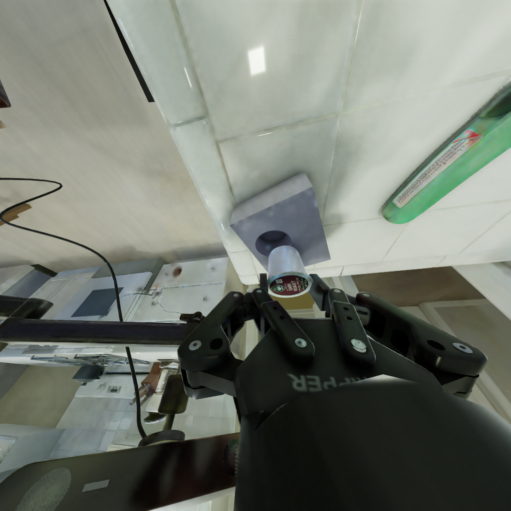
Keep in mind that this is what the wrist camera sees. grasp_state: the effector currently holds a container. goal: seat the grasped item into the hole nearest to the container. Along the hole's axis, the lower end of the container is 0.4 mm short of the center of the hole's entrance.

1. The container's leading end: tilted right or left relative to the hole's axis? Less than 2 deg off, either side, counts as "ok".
ok
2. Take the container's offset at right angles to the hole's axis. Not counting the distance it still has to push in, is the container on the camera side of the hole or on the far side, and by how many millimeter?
On the far side, 20 mm.
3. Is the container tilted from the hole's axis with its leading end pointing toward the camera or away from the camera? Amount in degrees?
Away, 1 deg
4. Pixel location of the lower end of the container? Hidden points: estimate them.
[283, 254]
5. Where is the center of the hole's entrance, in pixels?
[273, 244]
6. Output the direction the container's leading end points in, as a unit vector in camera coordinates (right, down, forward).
[0.01, -0.73, 0.69]
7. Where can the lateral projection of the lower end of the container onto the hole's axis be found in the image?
[273, 245]
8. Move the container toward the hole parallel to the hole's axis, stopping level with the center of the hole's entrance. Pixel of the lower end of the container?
[283, 254]
